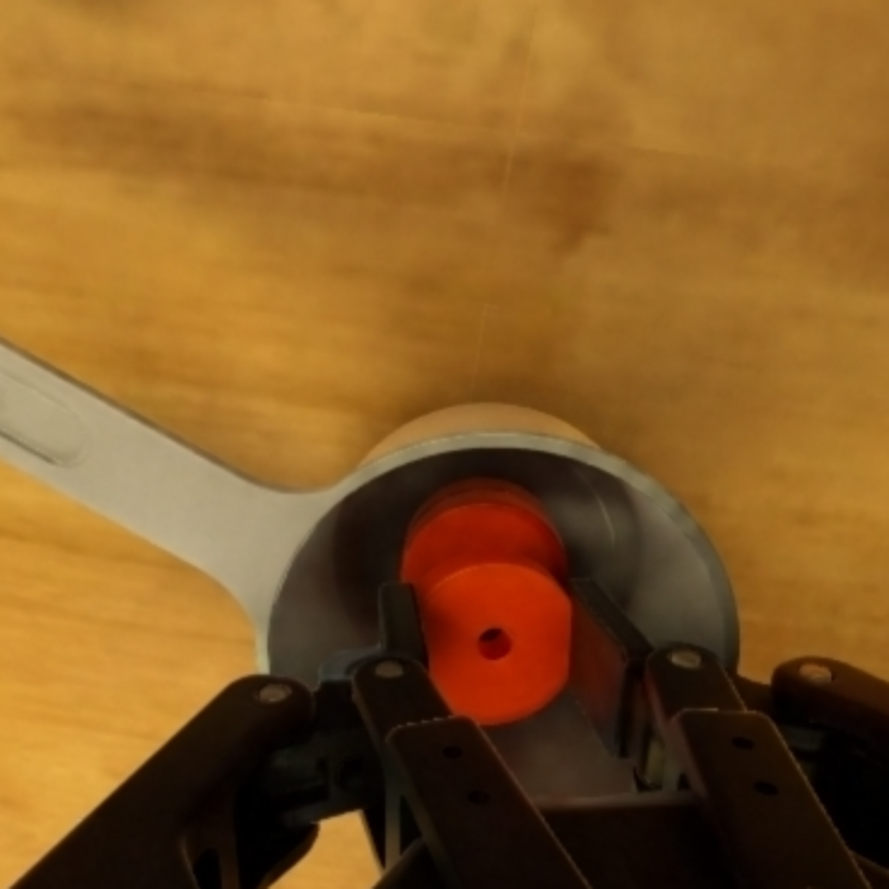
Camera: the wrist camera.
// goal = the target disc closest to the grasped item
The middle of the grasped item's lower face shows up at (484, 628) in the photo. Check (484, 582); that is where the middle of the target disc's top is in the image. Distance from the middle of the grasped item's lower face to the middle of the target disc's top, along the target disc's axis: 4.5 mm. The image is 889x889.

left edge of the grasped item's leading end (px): (401, 637)
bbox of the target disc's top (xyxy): [400, 501, 569, 655]
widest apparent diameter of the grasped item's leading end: 169 px
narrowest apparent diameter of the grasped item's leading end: 154 px
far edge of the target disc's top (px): (488, 656)
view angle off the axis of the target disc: 24.1 degrees
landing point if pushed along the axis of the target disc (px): (484, 619)
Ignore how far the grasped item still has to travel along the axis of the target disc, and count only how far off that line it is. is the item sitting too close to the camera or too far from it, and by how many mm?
too far from the camera, 9.2 mm
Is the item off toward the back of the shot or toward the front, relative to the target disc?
Toward the back
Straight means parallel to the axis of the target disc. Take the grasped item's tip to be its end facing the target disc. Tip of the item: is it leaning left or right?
Left.
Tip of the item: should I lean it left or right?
Right.
